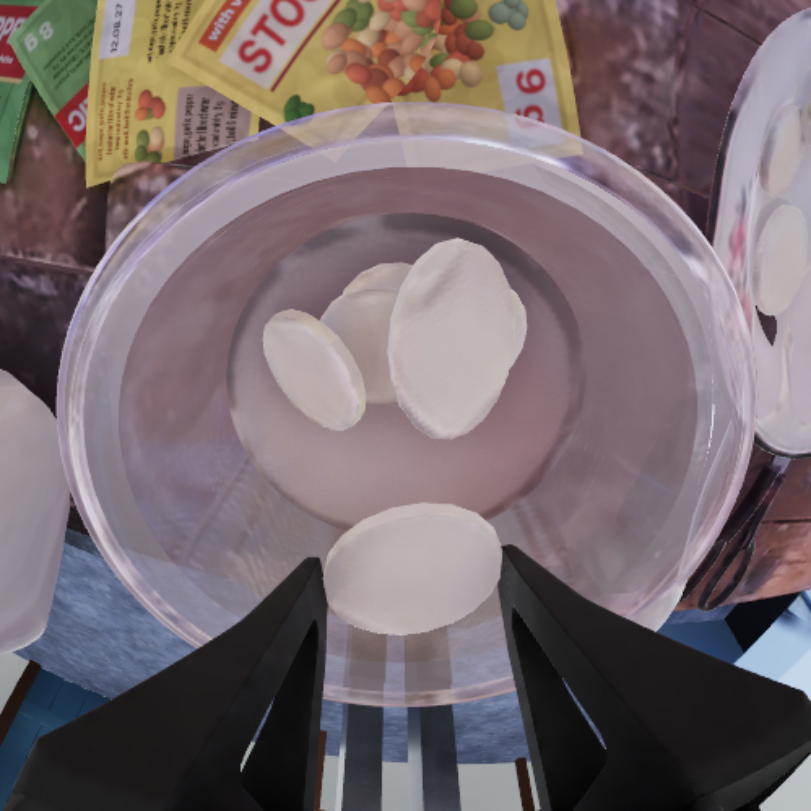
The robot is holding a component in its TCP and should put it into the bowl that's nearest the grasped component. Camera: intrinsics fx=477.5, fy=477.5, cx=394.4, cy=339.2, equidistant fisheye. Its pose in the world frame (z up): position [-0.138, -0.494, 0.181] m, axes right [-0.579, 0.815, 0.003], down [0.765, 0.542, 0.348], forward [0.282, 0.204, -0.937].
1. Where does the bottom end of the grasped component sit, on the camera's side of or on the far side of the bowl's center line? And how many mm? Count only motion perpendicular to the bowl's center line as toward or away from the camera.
9 mm to the far side
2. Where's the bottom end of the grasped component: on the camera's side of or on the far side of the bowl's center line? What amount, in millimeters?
9 mm to the far side
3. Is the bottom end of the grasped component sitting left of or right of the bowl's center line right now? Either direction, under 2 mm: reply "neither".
neither
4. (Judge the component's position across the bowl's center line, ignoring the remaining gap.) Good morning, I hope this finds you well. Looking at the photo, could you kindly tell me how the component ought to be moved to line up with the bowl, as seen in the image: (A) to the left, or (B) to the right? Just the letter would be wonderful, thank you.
B
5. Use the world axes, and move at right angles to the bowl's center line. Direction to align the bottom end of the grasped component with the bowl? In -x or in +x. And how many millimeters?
8 mm -x
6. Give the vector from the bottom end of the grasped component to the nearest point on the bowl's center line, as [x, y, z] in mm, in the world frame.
[-7.7, -4.4, 0.0]
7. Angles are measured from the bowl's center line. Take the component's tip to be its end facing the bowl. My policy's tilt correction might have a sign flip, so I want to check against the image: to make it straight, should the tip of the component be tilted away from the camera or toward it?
The tip should be tilted toward the camera.
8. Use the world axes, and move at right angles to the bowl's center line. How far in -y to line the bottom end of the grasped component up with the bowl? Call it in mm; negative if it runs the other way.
4
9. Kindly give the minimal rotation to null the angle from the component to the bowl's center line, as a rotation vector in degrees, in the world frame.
[-2, 3, 0]
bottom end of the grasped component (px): (411, 568)
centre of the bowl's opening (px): (415, 537)
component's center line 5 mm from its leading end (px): (412, 583)
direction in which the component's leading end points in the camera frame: [-0.01, -0.29, 0.96]
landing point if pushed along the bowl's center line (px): (411, 563)
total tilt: 4 deg
